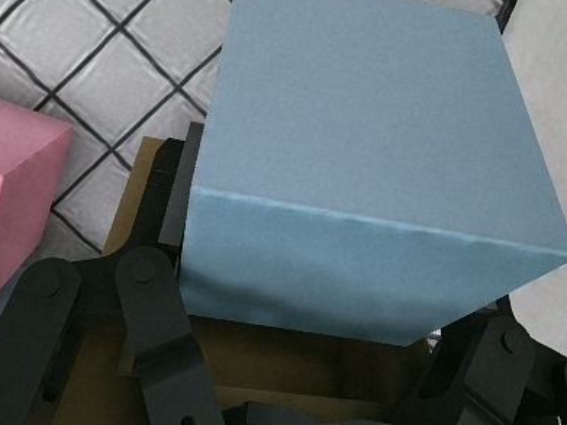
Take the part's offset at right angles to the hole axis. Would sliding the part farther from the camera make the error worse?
Yes
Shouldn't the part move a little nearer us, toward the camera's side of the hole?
Yes
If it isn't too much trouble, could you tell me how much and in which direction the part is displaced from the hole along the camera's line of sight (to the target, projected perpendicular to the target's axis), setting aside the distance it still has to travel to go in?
15.8 mm away from the camera
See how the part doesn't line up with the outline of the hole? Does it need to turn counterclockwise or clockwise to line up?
counterclockwise
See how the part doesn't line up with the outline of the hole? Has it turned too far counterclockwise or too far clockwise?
clockwise
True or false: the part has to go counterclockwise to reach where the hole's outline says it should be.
True.
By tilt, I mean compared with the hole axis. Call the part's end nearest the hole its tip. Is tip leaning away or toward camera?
away
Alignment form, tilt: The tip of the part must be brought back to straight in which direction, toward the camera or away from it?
The tip must be brought back 11.9° toward the camera.
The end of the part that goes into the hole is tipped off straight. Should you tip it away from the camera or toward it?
toward
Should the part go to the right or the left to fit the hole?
It should go to the left.
